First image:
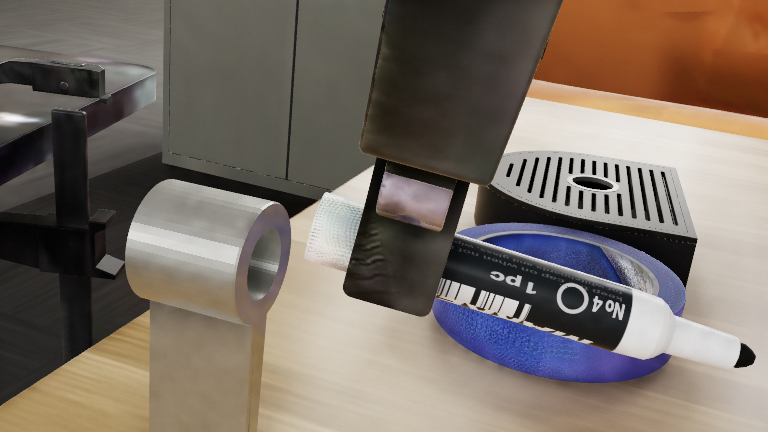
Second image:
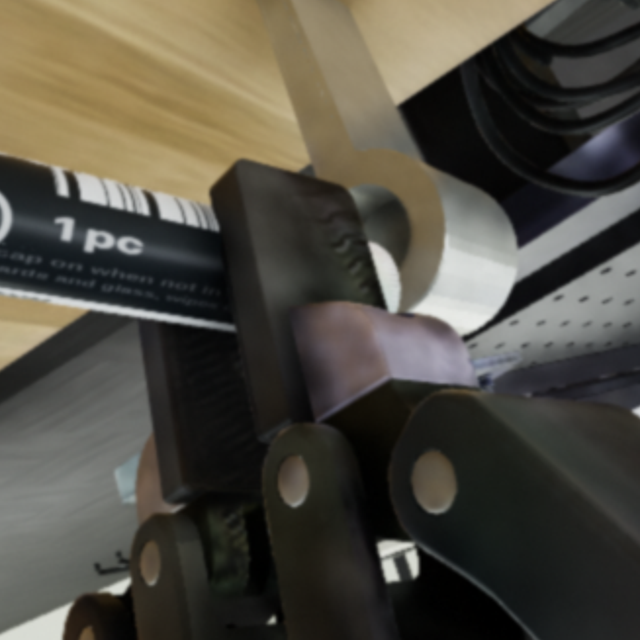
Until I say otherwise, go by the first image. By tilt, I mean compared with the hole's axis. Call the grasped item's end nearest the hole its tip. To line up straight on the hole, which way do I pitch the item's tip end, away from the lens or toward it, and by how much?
Away from the lens, 15.2°
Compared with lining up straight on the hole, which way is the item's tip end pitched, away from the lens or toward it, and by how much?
Toward the lens, 15.2°
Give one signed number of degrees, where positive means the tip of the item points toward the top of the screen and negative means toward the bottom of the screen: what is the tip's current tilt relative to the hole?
3.8
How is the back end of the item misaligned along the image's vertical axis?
Tilted down
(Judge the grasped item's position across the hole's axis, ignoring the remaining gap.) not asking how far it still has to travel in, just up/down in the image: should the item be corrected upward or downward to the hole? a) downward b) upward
a
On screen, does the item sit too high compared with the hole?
Yes
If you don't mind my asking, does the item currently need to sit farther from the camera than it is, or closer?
farther
